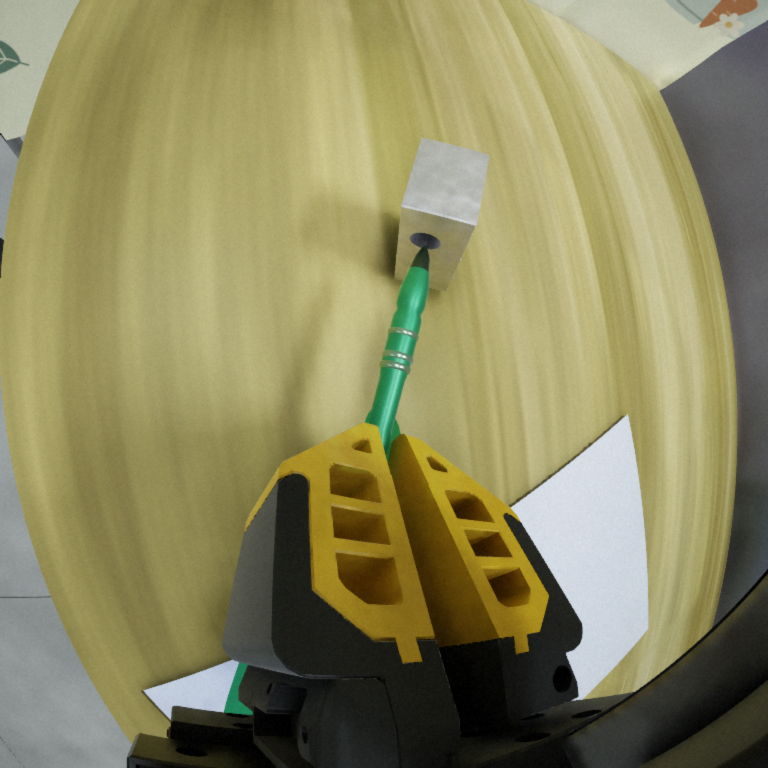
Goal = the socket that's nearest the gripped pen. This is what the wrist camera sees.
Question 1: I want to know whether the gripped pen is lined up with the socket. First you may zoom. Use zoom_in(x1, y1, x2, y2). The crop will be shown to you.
zoom_in(360, 230, 530, 400)
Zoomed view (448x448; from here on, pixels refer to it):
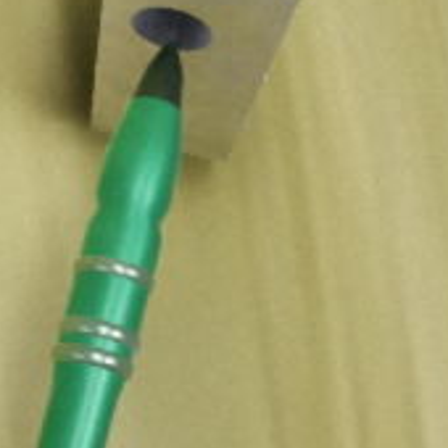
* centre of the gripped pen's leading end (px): (171, 45)
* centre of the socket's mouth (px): (171, 29)
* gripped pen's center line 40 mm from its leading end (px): (92, 362)
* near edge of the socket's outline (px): (176, 9)
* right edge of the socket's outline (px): (212, 40)
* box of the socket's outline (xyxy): [130, 7, 213, 51]
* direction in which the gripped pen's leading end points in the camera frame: [0.24, -0.96, 0.14]
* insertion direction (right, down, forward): [0.25, -0.96, 0.13]
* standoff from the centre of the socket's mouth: 4 mm
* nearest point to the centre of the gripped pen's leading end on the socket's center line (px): (164, 59)
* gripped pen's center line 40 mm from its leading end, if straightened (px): (91, 362)
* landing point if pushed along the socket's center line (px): (178, 16)
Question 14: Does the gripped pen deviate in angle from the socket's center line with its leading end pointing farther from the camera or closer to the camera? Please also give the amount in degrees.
0°
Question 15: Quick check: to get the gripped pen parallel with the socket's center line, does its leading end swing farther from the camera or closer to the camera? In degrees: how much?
0°
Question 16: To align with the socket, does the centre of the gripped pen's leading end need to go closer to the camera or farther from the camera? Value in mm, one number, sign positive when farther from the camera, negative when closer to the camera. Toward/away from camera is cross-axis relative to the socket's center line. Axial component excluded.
+4
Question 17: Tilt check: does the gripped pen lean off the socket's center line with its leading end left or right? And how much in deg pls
0°
